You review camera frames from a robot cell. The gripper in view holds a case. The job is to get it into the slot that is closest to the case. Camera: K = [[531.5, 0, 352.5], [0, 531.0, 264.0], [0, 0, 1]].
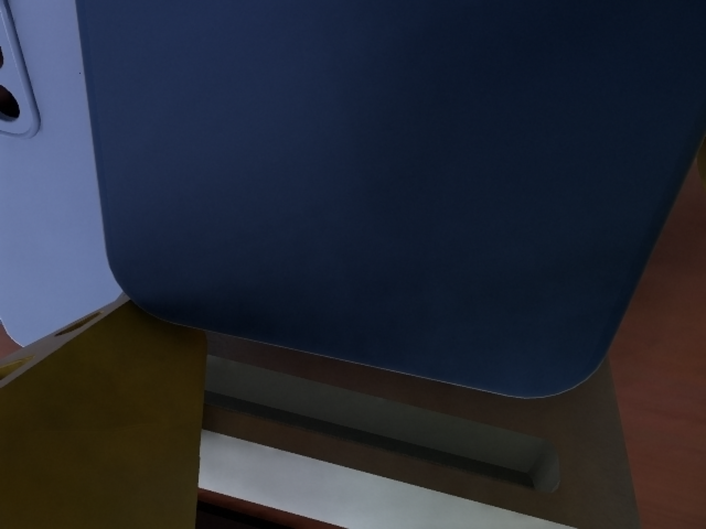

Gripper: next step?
Tilt the case's tail end 11.9 deg toward the camera, pivoting on its leading end. Move the case 0.0061 m right and 0.0030 m away from the camera. Then push it straight in.

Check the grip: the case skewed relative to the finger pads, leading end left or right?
left
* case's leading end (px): [340, 345]
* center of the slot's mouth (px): [363, 418]
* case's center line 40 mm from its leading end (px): [376, 85]
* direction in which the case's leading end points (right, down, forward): [-0.12, 0.86, 0.49]
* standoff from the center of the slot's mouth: 0.0231 m
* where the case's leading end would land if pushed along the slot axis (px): [329, 425]
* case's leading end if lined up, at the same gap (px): [381, 339]
